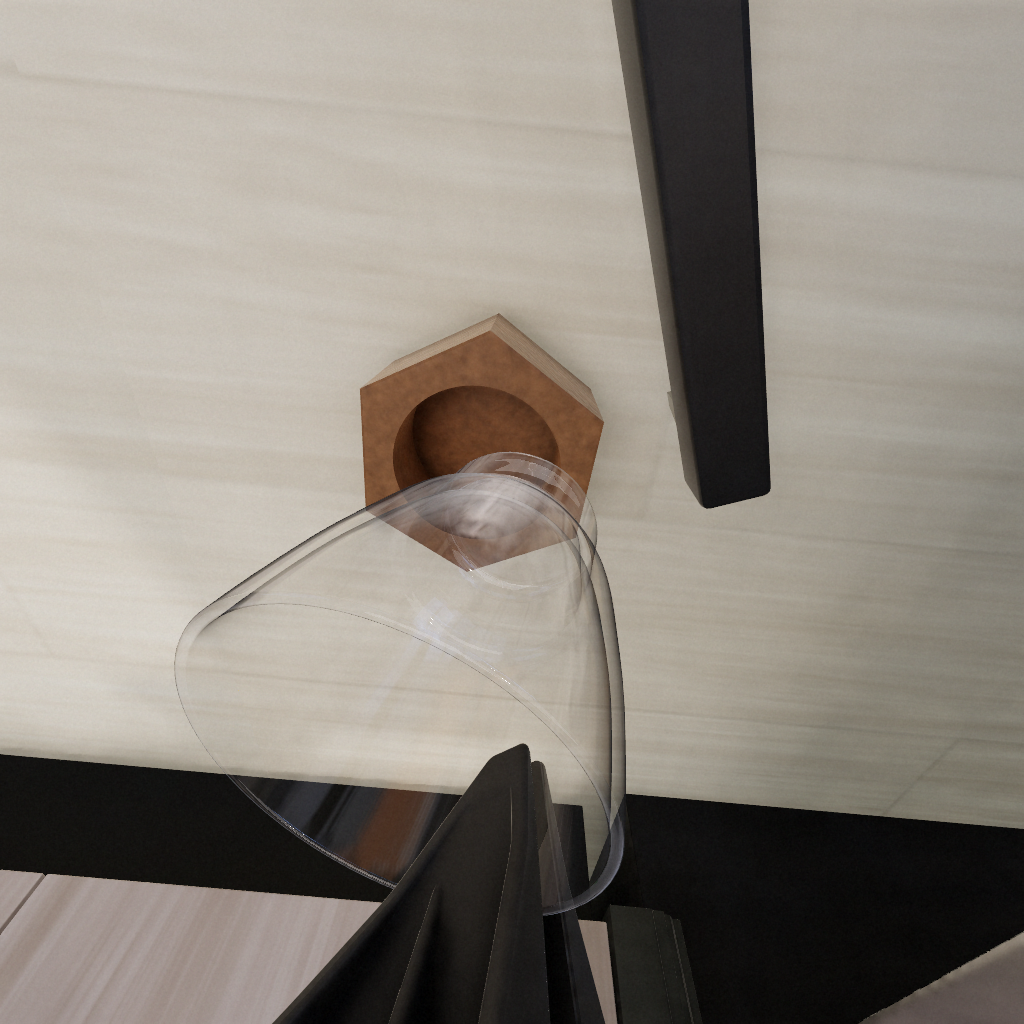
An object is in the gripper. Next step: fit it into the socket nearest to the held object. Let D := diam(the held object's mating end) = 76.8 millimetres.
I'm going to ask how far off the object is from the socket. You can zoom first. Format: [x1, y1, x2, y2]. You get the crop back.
[180, 320, 780, 920]
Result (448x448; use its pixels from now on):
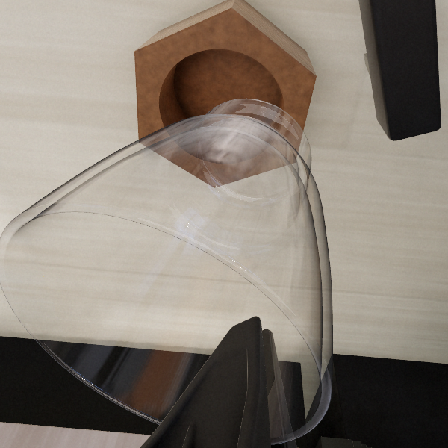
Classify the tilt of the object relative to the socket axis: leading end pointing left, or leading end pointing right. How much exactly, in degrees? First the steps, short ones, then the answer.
Leading end at (252, 152)
50 mm back along its center line: (219, 215)
If it were straight, that would be at (248, 220)
The difference has a component of 29.5 px left
At about 2.53 px/mm, that's 29.5 / 2.53 = 11.7 mm
Its rear end leans asin(11.7 / 50) = 14° that way, so its leading end points right
Answer: right, 14°
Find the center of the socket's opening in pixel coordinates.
(221, 111)
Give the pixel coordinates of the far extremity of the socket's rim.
(215, 163)
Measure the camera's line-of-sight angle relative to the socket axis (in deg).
26°
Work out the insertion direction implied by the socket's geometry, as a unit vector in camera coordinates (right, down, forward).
[0.04, -0.51, 0.86]
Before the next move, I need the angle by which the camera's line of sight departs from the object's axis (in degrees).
34°
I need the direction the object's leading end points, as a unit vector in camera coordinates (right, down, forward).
[0.27, -0.47, 0.84]
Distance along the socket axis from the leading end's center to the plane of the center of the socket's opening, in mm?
41.4 mm
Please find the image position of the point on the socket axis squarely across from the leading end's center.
(212, 146)
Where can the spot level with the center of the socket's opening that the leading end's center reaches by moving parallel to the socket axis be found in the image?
(254, 117)
